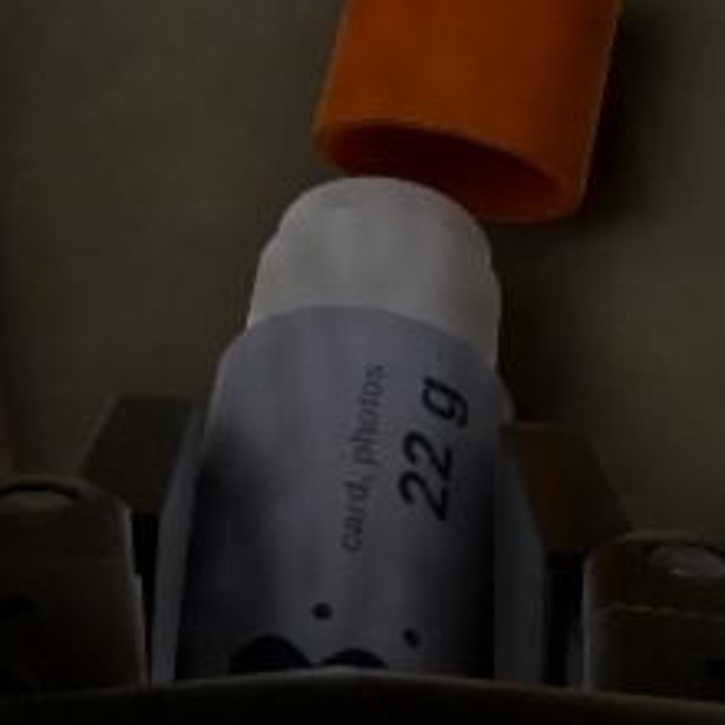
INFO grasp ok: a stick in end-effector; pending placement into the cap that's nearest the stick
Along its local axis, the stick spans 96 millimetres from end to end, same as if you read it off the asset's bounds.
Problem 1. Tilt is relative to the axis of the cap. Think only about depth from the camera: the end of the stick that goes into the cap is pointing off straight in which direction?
Away from the camera
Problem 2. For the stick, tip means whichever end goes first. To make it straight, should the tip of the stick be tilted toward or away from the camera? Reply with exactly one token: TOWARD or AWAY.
TOWARD
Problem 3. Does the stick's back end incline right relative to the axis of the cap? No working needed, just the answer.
yes
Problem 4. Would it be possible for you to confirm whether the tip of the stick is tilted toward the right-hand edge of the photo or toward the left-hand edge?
It is tilted toward the left-hand edge.
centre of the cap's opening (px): (444, 173)
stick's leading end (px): (382, 251)
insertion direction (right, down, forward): [0.27, -0.90, 0.35]
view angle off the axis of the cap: 72°
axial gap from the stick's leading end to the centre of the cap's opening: 9.1 mm
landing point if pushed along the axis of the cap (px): (403, 164)
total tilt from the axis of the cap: 27°
